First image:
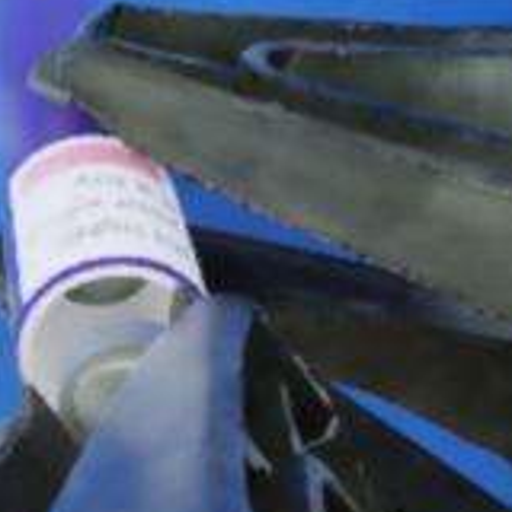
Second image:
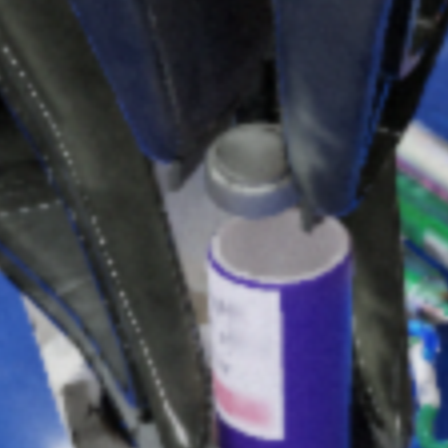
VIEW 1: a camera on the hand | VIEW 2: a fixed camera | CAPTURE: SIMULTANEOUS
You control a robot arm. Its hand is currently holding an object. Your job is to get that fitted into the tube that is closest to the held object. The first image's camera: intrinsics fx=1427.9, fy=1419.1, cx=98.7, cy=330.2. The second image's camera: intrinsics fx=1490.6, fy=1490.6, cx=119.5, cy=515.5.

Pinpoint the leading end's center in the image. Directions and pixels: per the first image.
(136, 382)

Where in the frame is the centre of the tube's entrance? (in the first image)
(114, 347)

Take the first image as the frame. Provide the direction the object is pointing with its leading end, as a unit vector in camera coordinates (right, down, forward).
[0.11, -0.46, 0.88]

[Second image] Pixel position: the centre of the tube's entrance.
(279, 244)

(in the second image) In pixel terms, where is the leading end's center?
(256, 183)

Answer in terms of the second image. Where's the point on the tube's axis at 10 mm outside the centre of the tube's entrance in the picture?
(275, 143)

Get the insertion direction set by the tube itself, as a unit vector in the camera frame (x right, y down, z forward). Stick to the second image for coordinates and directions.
[0.11, 0.72, 0.69]

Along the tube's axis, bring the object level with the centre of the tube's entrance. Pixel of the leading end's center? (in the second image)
(259, 247)

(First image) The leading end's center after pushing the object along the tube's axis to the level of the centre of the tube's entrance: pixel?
(123, 323)

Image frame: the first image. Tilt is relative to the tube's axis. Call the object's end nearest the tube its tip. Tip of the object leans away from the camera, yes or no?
Yes

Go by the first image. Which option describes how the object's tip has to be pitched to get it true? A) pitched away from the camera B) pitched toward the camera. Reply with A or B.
B

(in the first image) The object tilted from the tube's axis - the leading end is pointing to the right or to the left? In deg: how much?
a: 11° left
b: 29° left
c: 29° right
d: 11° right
d

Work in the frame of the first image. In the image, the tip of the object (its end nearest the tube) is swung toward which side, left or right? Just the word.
right

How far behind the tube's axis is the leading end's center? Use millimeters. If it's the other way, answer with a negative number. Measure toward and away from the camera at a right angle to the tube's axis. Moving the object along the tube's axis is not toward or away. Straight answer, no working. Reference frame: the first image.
-1.6

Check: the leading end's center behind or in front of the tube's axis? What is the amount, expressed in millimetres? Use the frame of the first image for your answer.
in front, 1.6 mm

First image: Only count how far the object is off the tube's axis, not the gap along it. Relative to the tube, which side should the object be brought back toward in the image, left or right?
Left

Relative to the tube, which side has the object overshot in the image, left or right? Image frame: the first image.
Right

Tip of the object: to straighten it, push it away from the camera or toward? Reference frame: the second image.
Toward

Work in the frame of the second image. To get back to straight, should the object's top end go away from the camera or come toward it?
Away
